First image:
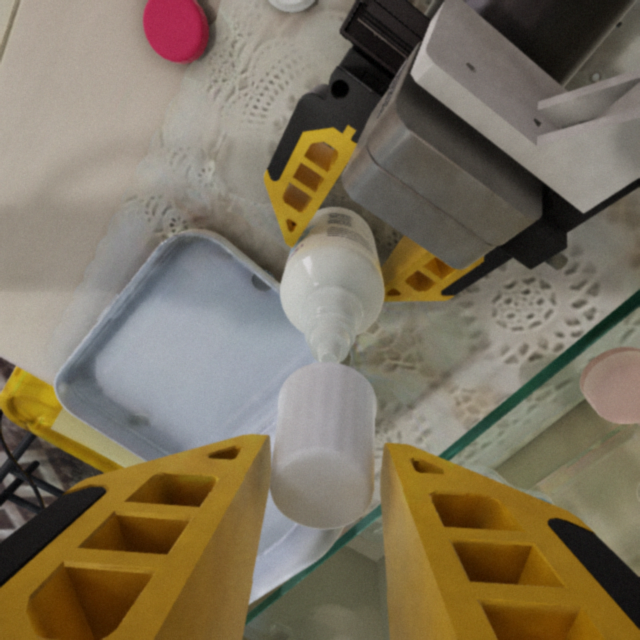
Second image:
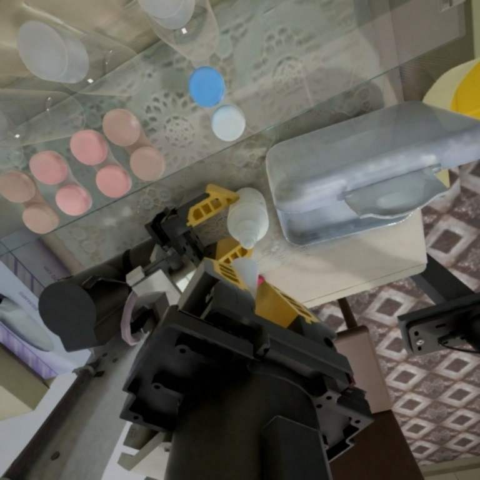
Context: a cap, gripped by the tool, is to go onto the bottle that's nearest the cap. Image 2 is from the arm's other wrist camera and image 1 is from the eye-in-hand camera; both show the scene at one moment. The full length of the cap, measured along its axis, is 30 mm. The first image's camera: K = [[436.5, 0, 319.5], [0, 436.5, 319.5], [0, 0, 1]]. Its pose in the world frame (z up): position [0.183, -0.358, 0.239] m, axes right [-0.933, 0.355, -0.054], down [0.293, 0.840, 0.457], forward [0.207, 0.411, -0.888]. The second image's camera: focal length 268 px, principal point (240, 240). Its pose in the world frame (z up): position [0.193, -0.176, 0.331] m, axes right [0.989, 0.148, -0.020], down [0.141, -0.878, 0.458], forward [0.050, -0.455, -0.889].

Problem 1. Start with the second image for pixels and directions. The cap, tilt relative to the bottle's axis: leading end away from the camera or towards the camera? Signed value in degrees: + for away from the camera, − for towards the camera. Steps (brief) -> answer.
If it were straight, the cap would be seen about 34° from end-on
It's seen about 37° from end-on
Its rear end leans 37 - 34 = 3° away from the camera, so its leading end points towards the camera
Answer: -3
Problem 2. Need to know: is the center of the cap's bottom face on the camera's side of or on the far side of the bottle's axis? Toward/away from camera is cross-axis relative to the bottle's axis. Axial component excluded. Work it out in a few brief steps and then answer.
The second image: leading end at (243, 269), bottle at (247, 246)
The first image: leading end at (327, 403), bottle at (329, 359)
Let g be the gap along the axis, d the offset away from the second image's camera, and s the offset to the right in the second image
s ≈ -3.4 mm
In the second image it looks 18.6 mm out along the axis: 0.48 g + 0.88 d + 0.01 s = 18.6
In the first image it looks 11.2 mm out along the axis: 0.54 g - 0.71 d + 0.45 s = 11.2
Solving: g = 29.9 mm, d = 4.8 mm
Answer: far side
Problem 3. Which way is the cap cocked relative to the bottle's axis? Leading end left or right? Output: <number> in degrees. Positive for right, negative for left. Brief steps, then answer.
Leading end at (243, 269)
10 mm back along its center line: (243, 277)
If it were straight, that would be at (243, 276)
The difference has a component of 0.5 px left
At about 1.3 px/mm, that's 0.5 / 1.3 = 0.4 mm
Its rear end leans asin(0.4 / 10) = 2° that way, so its leading end points right
Answer: +2
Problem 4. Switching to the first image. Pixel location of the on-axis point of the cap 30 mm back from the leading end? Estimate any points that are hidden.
(321, 492)
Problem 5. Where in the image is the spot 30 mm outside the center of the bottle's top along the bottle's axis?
(325, 421)
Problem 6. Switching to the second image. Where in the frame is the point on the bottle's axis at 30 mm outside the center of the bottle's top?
(248, 264)
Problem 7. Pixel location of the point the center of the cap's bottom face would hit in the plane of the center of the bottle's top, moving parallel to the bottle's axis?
(244, 250)
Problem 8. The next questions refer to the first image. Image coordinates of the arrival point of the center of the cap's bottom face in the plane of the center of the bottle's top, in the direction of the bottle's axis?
(331, 343)
